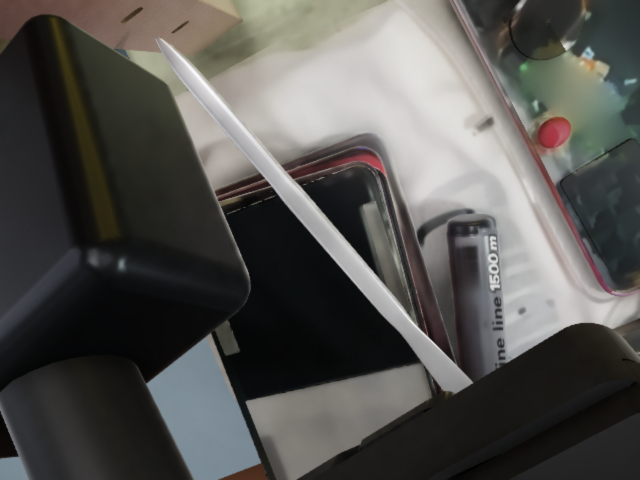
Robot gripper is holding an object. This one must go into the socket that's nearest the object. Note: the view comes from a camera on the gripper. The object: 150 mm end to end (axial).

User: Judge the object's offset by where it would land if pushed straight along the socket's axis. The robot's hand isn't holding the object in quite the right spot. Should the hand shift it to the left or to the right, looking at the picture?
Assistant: It should shift it to the left.

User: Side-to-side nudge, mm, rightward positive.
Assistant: -2.0 mm

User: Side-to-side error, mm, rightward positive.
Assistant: 2.0 mm

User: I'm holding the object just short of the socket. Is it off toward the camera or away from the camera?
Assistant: It's off away from the camera.

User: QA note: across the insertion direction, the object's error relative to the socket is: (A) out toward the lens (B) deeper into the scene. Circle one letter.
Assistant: B

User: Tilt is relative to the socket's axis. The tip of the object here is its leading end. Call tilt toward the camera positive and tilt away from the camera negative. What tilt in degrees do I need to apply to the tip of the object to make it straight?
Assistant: +2°

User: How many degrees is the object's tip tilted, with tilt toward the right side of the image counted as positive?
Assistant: -7°

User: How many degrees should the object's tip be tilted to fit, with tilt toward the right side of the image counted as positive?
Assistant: 7°

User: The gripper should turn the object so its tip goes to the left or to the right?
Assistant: So the tip goes to the right.
